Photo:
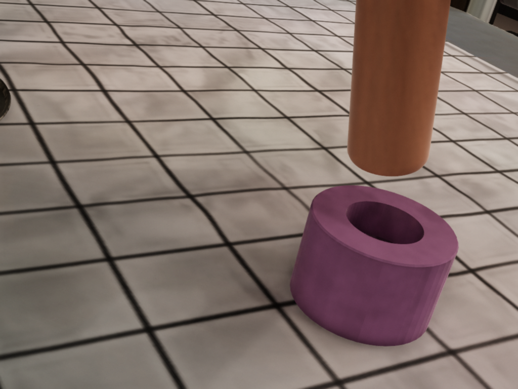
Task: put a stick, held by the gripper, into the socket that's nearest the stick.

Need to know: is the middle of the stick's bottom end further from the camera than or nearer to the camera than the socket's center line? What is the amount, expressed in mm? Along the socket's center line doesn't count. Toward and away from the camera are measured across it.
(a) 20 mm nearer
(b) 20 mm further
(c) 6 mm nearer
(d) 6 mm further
c
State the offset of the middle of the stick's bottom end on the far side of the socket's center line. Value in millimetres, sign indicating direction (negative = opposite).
-6
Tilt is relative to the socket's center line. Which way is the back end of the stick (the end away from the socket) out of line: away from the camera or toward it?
Toward it
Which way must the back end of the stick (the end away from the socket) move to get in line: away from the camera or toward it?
Away from the camera
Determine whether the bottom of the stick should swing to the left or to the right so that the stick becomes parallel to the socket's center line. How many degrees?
10° left
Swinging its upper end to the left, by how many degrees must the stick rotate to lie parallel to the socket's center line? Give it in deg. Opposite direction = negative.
-10
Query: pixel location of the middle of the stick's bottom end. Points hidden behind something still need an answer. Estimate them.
(387, 156)
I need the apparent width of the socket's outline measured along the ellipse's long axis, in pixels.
82
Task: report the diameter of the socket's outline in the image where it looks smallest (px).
36
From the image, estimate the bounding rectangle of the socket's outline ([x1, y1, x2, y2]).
[345, 201, 424, 244]
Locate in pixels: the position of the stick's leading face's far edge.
(392, 135)
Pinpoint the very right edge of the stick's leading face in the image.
(427, 162)
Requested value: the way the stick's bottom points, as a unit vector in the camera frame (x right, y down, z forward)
[0.02, 0.81, 0.59]
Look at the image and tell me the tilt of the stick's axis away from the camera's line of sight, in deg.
57
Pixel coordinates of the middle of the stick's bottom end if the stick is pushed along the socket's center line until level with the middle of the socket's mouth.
(365, 224)
